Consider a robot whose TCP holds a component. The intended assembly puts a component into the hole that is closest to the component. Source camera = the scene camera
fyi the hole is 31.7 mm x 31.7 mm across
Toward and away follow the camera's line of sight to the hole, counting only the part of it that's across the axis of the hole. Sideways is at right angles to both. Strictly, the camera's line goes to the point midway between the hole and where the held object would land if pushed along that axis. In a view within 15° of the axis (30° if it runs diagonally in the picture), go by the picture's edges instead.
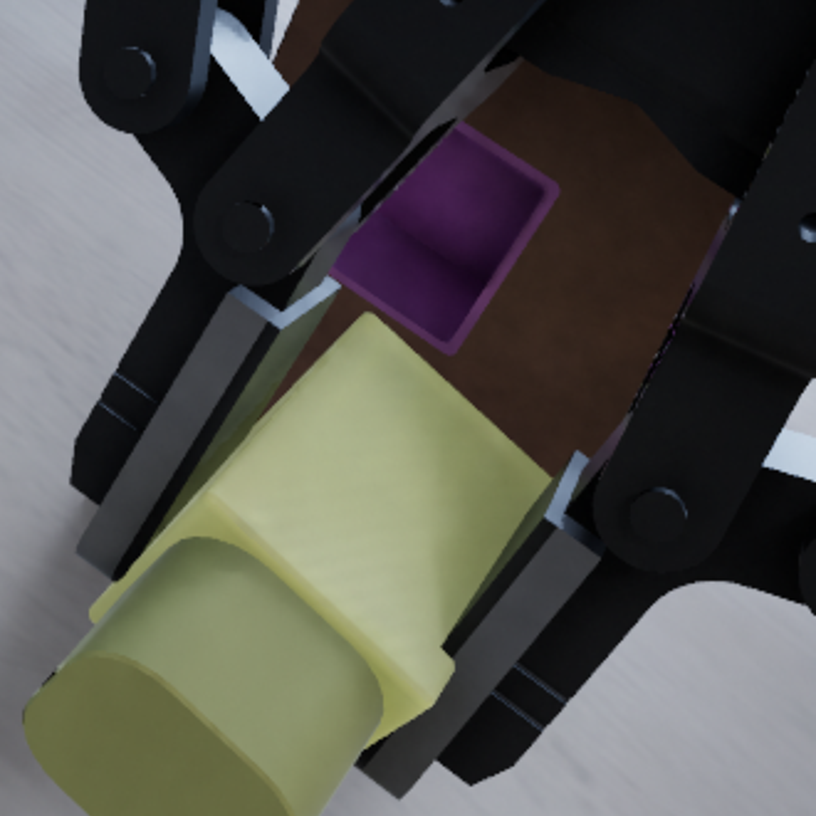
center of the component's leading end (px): (395, 462)
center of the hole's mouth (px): (399, 207)
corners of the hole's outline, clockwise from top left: (347, 58), (548, 189), (447, 345), (269, 223)
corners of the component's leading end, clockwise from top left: (368, 307), (568, 491), (419, 600), (243, 436)
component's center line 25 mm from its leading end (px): (298, 589)
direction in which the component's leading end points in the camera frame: [0.52, -0.52, 0.67]
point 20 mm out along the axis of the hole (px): (332, 278)
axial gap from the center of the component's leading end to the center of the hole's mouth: 0.037 m
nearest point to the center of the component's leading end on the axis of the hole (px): (267, 347)
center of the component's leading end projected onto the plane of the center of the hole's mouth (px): (512, 308)
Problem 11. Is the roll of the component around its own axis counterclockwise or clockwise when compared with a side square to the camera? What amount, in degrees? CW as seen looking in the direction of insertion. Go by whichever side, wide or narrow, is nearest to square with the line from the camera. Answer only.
8 degrees clockwise
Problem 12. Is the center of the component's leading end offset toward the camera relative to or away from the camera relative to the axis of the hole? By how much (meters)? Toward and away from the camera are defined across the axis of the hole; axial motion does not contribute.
0.001 m away
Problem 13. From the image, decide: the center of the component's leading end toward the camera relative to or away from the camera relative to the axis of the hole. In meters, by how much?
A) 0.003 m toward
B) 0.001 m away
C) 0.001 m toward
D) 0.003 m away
B
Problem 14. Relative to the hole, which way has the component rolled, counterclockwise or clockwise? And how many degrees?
11 degrees clockwise
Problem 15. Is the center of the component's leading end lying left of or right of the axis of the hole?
right
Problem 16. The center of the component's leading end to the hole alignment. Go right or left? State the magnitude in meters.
0.021 m left
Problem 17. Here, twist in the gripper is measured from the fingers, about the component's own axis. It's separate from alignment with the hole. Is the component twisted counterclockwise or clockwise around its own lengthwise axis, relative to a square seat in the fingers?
clockwise
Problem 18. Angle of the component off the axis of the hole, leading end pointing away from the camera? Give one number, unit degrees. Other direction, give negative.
1
